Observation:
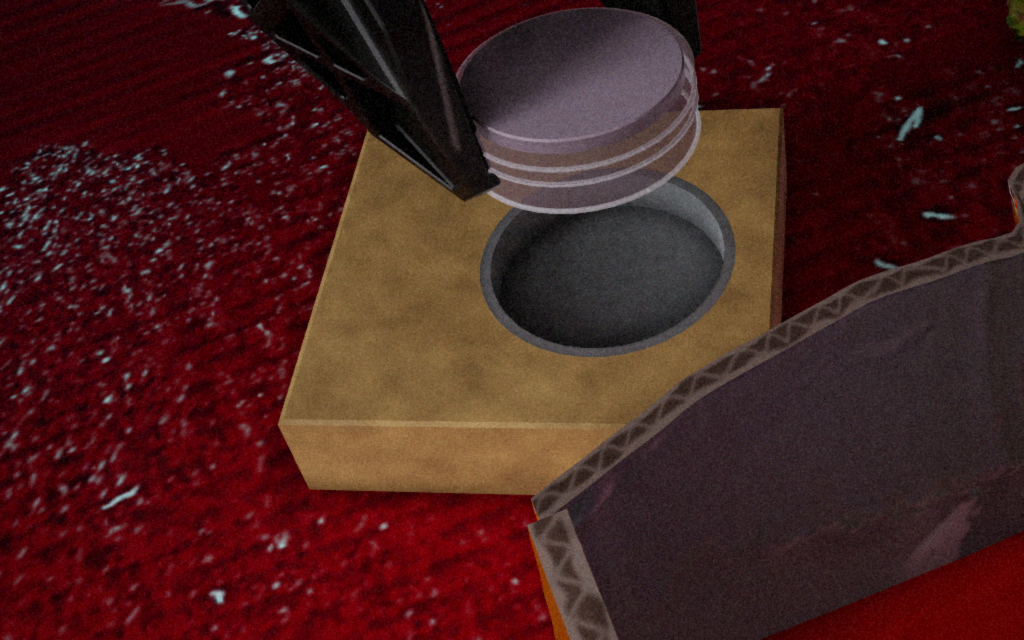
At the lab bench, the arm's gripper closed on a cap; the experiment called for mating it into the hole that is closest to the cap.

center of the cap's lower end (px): (582, 140)
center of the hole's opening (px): (605, 257)
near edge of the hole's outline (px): (622, 345)
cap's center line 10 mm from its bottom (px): (573, 89)
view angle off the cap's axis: 53°
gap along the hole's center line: 28.4 mm
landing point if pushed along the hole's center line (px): (604, 260)
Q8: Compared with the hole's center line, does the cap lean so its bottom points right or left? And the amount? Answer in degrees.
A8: left, 1°
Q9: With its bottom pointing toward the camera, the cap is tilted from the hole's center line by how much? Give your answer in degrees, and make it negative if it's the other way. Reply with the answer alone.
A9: +5
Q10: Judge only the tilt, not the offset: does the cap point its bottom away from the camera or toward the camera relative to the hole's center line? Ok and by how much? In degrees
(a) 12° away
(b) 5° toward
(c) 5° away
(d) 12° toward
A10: b
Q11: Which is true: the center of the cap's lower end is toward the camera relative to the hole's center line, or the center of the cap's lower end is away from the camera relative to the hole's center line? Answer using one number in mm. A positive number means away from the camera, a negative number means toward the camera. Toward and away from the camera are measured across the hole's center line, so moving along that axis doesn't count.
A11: -0.7
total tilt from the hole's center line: 5°
